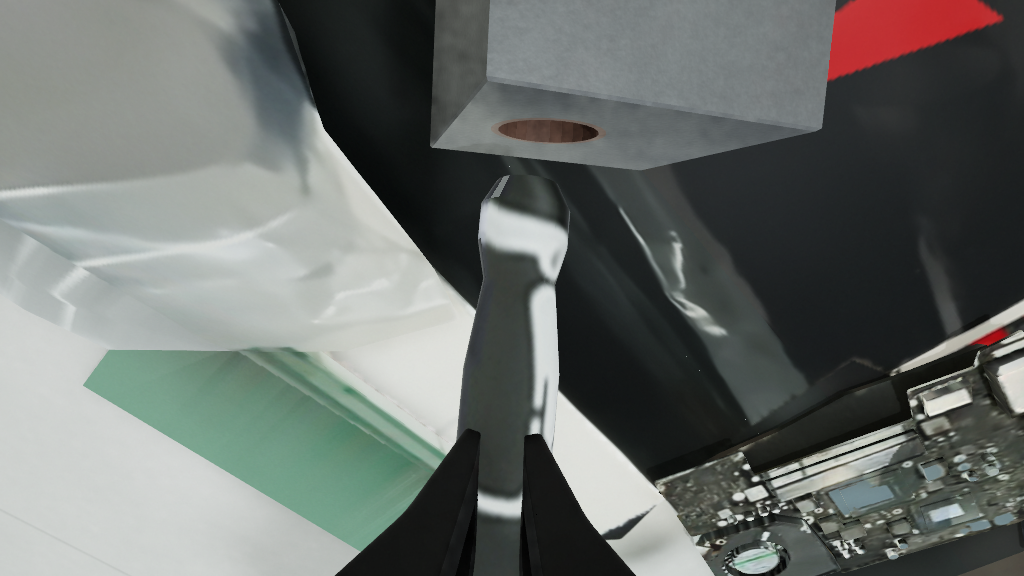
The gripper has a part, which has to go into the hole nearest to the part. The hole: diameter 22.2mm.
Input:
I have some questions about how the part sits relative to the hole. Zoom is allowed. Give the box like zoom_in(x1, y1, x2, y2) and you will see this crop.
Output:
zoom_in(250, 36, 790, 576)
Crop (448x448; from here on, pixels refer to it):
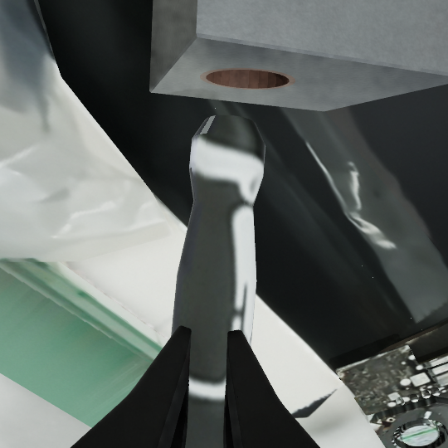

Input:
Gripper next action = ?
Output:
Tilt the part's rear end 10° away from the camera, pivoting on its leading end. Shift the part 3.9 mm right. Then slide it straight in.

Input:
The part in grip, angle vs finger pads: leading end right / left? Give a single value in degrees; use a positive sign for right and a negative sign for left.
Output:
3

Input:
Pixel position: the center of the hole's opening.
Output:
(247, 79)

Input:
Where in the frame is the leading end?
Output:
(230, 123)

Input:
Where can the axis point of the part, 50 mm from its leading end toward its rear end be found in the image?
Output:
(213, 309)

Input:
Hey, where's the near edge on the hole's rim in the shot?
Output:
(248, 69)

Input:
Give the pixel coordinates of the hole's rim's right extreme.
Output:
(289, 81)

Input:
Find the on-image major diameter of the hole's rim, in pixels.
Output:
83 px

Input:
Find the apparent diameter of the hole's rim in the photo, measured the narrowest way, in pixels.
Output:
19 px

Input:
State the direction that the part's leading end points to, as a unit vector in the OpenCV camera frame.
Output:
[0.09, -0.99, 0.09]

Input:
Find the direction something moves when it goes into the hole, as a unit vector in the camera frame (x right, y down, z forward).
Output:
[0.06, -0.99, -0.09]

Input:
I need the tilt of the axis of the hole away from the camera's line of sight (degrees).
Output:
78°

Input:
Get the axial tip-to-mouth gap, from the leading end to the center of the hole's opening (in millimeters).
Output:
11.7 mm

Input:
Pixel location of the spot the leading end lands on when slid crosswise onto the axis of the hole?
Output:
(244, 123)

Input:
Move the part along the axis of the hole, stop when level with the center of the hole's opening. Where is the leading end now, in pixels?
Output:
(232, 79)

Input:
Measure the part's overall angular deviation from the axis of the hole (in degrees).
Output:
10°
